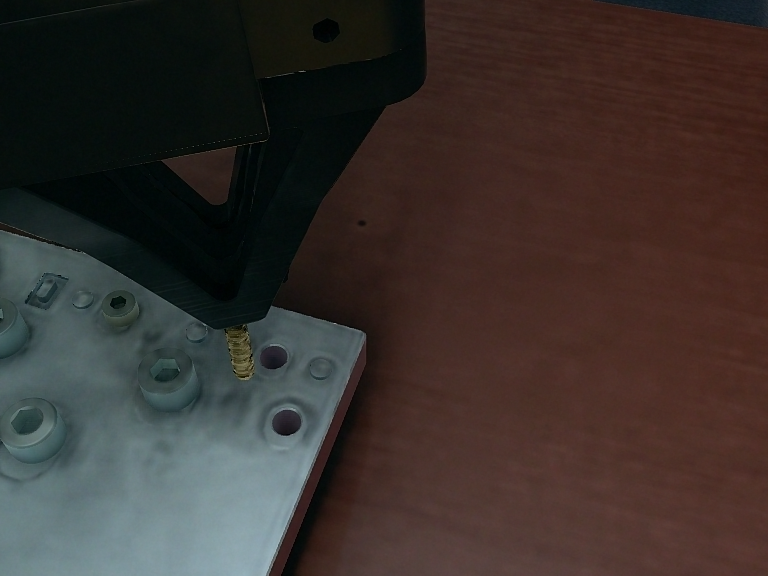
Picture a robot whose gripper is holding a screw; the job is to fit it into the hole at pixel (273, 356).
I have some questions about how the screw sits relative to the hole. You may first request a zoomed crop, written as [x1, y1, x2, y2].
[180, 310, 310, 440]
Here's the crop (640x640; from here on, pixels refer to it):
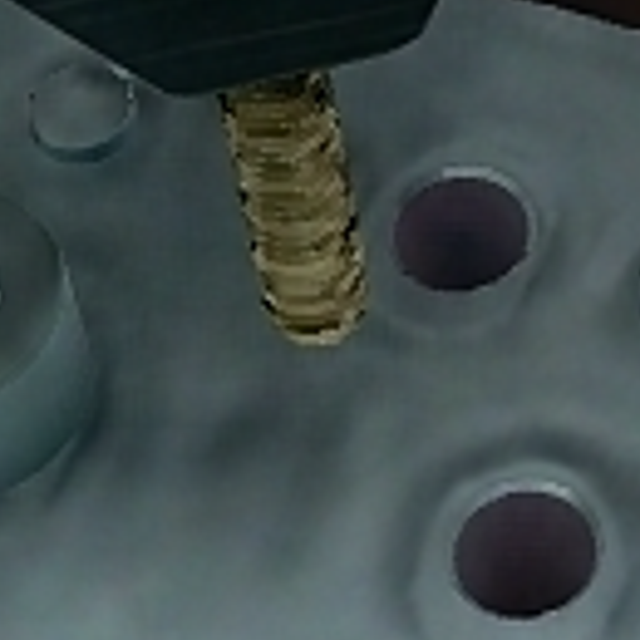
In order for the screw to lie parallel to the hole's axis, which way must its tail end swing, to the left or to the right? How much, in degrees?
0 degrees
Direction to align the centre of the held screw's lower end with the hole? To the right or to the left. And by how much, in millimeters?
right, 7.1 mm
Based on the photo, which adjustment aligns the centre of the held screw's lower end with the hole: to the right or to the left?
right
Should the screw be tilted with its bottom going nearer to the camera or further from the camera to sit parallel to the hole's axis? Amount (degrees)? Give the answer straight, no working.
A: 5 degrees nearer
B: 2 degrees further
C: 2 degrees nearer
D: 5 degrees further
B
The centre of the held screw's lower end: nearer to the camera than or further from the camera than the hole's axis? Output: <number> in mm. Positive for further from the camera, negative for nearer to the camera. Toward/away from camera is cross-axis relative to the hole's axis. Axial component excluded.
-5.6
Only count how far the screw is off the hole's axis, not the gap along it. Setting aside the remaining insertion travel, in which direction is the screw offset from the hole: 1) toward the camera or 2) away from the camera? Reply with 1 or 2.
1
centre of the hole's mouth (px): [460, 229]
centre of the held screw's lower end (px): [321, 316]
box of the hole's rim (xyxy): [393, 172, 528, 287]
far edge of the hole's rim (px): [449, 173]
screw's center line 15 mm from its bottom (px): [283, 126]
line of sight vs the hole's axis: 33 degrees
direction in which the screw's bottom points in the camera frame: [-0.01, 0.63, 0.78]
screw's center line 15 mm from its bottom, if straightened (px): [283, 135]
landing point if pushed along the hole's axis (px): [330, 356]
